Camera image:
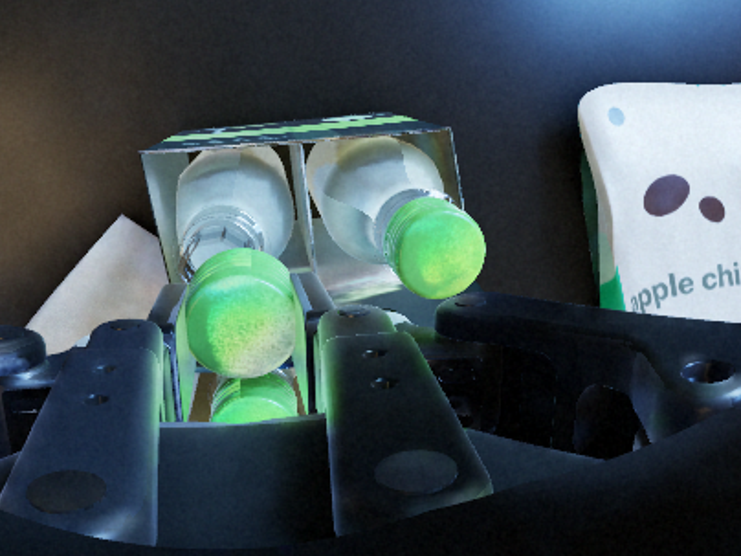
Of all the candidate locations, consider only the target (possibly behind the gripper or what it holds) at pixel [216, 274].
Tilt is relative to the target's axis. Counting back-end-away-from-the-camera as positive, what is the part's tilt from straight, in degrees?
3 degrees

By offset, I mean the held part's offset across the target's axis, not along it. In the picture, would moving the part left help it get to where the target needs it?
Yes

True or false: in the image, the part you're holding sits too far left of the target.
False

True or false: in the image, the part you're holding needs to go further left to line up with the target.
True
